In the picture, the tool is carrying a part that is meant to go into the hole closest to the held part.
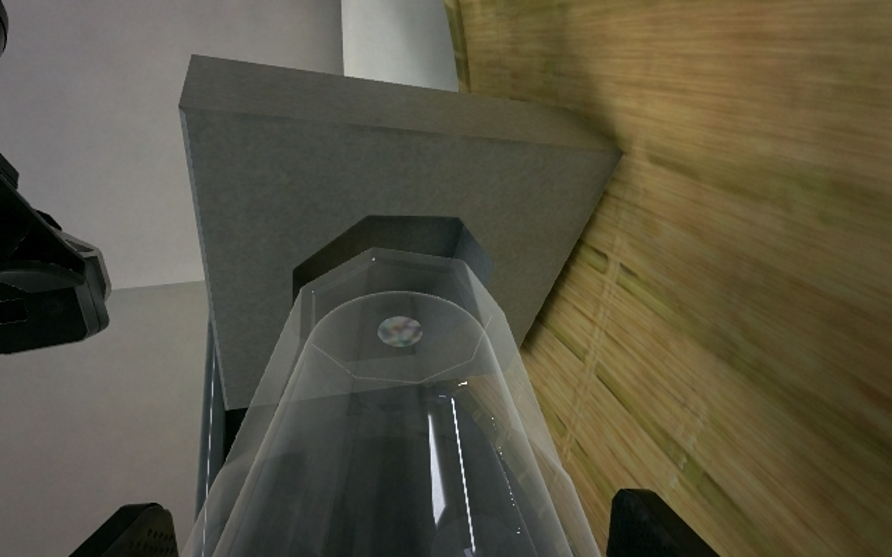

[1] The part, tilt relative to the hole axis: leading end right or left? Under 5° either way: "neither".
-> Right
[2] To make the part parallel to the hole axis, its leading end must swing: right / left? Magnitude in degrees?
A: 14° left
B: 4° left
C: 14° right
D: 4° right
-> A
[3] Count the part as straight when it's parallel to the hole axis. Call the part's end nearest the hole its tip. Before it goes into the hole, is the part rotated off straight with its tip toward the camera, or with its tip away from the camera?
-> It's rotated with its tip away from the camera.
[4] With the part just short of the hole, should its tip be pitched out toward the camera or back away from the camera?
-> Out toward the camera
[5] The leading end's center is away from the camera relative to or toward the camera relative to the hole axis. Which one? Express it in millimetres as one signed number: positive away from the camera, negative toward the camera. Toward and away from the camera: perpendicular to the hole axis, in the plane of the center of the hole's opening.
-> -11
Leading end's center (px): x=400, y=327
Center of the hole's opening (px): x=396, y=297
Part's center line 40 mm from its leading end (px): x=397, y=501
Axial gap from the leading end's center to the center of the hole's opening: 20 mm
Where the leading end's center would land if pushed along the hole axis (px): x=383, y=273
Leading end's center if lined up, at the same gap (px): x=413, y=350
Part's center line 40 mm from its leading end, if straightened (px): x=454, y=496
